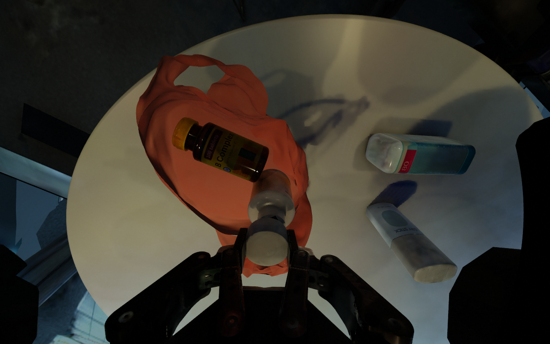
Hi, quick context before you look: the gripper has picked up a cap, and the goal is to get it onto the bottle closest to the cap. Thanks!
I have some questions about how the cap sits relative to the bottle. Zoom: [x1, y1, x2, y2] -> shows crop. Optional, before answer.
[210, 170, 310, 270]
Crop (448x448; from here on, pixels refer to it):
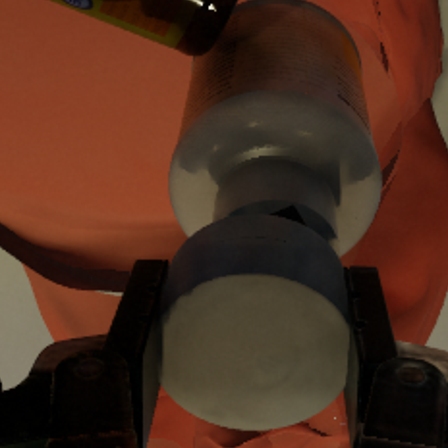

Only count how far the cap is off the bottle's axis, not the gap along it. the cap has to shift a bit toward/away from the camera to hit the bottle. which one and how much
away, 8 mm

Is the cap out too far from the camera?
No

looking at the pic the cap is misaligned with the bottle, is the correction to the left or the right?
to the right

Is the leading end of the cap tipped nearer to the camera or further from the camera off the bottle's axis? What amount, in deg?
2 degrees further

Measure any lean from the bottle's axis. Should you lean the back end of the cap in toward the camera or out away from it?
away

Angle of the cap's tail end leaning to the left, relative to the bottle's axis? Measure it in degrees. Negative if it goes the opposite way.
1
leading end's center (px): (256, 288)
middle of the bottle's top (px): (274, 253)
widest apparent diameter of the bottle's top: 131 px
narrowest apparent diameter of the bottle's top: 102 px
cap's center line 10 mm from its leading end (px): (254, 322)
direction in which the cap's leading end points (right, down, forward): [0.00, -0.37, 0.93]
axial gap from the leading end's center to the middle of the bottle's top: 20 mm
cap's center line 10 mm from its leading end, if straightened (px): (255, 324)
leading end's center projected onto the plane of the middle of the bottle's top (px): (258, 227)
